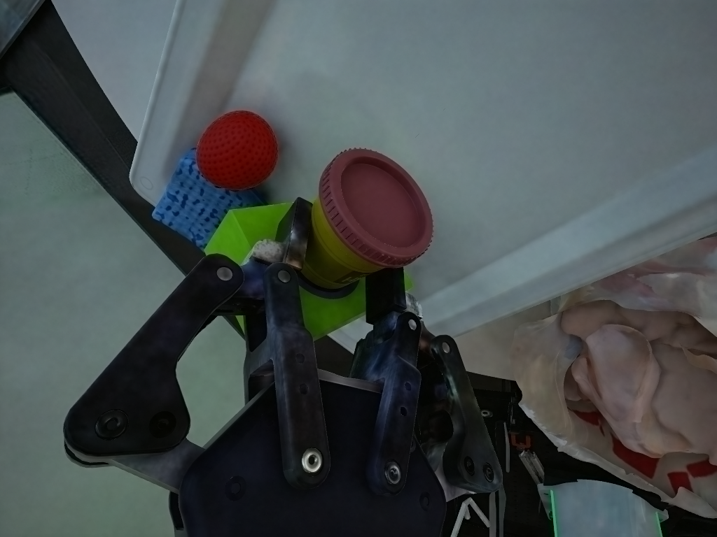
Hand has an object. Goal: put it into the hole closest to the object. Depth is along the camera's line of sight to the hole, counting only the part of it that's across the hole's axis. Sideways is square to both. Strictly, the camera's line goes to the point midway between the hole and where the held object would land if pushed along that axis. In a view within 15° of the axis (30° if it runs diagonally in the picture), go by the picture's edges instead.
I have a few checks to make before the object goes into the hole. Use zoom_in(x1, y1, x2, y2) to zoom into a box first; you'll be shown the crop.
zoom_in(270, 190, 450, 370)
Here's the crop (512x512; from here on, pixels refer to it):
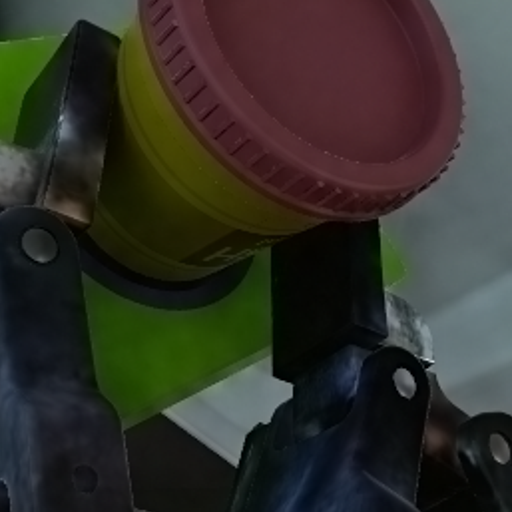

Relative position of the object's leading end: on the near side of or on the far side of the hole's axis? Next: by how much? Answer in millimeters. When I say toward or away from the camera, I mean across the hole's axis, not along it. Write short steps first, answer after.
Leading end at (157, 185), hole at (146, 182)
Gap along the axis ≈ 2.9 mm
Pushed straight in, it lands at (149, 193)
Its miss has a component of 6.0 px to the near side
Scale that way ≈ 3.97 px/mm
Offset = 6.0 / 3.97 = 1.5 mm
So: 1.5 mm to the near side

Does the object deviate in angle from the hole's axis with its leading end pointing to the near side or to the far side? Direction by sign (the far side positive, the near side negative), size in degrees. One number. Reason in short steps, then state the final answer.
If it were straight, the object would be seen about 46° from end-on
It's seen about 40° from end-on
Its back end leans 46 - 40 = 6° to the near side, so its leading end points to the far side
So: 6

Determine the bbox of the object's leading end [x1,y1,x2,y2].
[60, 94, 245, 282]

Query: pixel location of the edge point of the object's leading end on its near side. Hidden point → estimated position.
(94, 243)

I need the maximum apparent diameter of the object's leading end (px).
208

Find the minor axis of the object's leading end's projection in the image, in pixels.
160

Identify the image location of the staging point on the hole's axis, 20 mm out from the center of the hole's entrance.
(210, 124)

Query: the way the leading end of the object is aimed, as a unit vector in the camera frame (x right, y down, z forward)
[-0.54, 0.40, 0.74]
